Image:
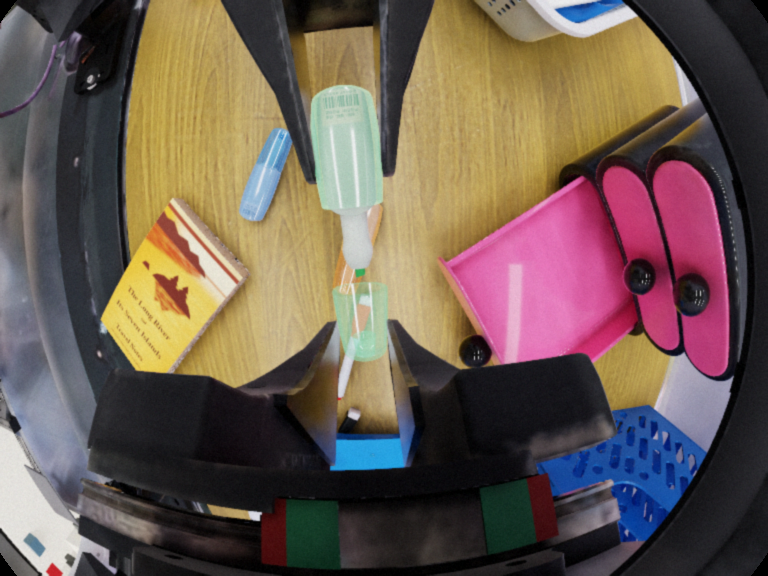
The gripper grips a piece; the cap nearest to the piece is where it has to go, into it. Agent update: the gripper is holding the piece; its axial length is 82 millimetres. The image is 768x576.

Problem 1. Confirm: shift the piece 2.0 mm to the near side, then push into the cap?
Not yet. Tilt the piece's rear end 3.2 degrees to the far side, pivoting on its leading end. Then make that move, and guide it straight in.
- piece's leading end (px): (360,277)
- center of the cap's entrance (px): (359,288)
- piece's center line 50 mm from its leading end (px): (348,164)
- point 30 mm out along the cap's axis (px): (354,223)
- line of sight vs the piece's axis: 64.5 degrees

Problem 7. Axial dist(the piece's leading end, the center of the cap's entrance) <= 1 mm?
no
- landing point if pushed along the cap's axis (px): (361,286)
